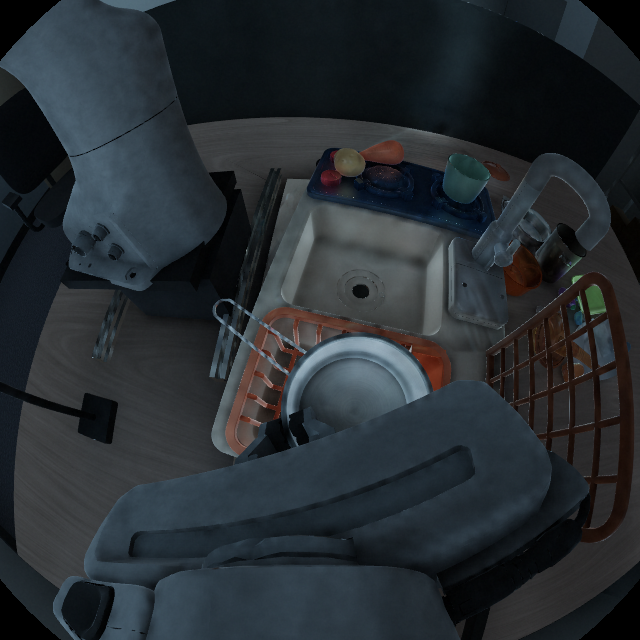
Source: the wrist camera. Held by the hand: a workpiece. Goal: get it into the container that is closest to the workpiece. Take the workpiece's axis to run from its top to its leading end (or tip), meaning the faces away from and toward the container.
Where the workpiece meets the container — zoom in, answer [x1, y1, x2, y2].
[200, 260, 580, 640]
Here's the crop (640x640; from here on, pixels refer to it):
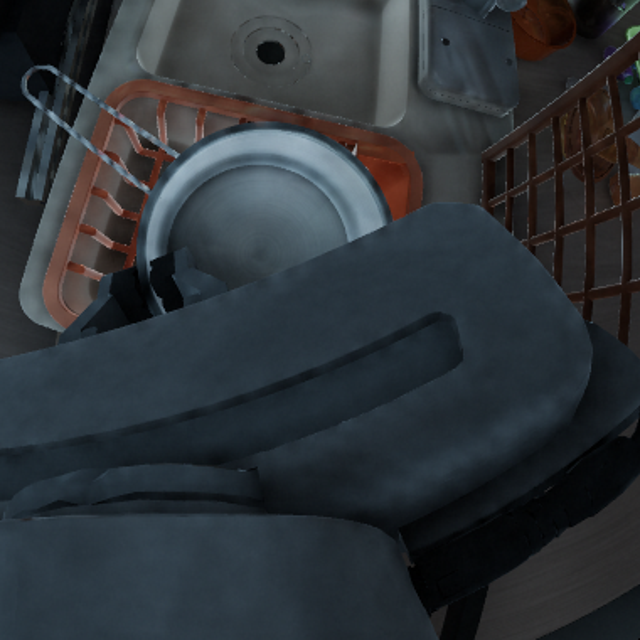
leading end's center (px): x=260, y=254
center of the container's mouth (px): x=246, y=232
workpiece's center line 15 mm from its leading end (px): x=266, y=251
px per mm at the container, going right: 2.3
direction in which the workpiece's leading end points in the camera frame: [-0.04, 0.37, 0.93]
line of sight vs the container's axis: 11.2°
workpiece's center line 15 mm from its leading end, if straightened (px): x=265, y=249
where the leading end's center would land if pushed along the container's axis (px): x=258, y=256
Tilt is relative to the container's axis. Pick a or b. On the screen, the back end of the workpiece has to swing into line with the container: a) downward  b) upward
b
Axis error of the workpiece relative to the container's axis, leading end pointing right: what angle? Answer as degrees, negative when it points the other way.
-1.8
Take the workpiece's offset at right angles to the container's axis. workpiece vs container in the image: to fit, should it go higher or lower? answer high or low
high
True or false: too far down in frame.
True
